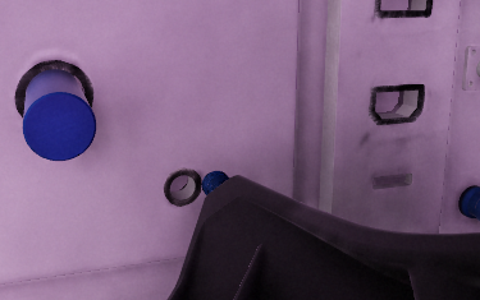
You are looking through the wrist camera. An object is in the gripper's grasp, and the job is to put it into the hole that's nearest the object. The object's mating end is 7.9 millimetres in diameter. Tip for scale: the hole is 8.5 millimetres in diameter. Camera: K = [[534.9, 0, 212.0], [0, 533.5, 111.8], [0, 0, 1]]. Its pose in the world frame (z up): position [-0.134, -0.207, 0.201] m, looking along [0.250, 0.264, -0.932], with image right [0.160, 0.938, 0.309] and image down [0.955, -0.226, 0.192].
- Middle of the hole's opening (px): (183, 188)
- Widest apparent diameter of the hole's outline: 27 px
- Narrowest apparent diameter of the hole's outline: 24 px
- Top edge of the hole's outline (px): (182, 175)
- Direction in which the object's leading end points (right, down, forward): [-0.29, -0.23, 0.93]
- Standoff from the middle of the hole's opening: 23.1 mm
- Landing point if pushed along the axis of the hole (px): (192, 160)
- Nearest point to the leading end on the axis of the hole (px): (204, 214)

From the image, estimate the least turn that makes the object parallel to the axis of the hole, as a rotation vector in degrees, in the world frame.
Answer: [-1, -2, 0]

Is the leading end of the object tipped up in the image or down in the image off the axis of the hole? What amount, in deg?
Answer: Unclear from this view: somewhere between 28° up and 2° down. A closer look or another angle would help.

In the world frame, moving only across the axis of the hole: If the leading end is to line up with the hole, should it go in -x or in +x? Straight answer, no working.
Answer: +x

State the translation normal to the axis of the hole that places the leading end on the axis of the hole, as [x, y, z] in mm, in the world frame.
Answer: [8.4, -4.7, 0.0]

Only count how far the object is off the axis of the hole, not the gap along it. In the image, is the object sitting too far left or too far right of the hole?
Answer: Right

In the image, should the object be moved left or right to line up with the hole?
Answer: Left

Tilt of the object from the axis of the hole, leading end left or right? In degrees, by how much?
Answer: Can't tell exactly from this view: probably between 12° left and 18° right. I'd look again from closer, or from another side.

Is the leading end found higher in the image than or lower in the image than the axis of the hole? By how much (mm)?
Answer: Higher, 9.0 mm
